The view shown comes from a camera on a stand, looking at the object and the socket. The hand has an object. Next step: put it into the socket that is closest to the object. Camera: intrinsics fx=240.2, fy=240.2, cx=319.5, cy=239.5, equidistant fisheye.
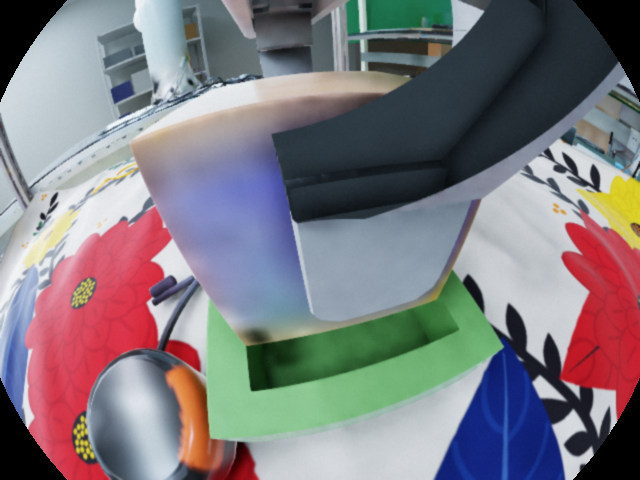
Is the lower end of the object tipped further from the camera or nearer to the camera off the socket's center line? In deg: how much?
0 deg
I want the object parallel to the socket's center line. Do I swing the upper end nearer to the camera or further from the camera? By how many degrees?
0 deg
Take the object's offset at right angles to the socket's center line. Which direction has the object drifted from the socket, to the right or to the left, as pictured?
It has drifted to the left.
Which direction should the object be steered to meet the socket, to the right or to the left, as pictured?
It should be steered to the right.
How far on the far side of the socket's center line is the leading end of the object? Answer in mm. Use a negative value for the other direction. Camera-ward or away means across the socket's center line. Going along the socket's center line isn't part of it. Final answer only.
9.6
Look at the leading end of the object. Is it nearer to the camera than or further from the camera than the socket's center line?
Further
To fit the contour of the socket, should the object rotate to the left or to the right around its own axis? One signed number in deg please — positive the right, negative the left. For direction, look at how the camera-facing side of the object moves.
1
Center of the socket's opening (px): (334, 280)
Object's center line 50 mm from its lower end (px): (314, 108)
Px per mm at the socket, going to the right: 3.0
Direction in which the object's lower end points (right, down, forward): [0.06, 0.73, 0.68]
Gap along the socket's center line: 3.1 mm
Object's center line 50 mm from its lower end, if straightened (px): (312, 107)
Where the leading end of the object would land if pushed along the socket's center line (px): (324, 260)
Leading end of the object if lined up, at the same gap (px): (334, 274)
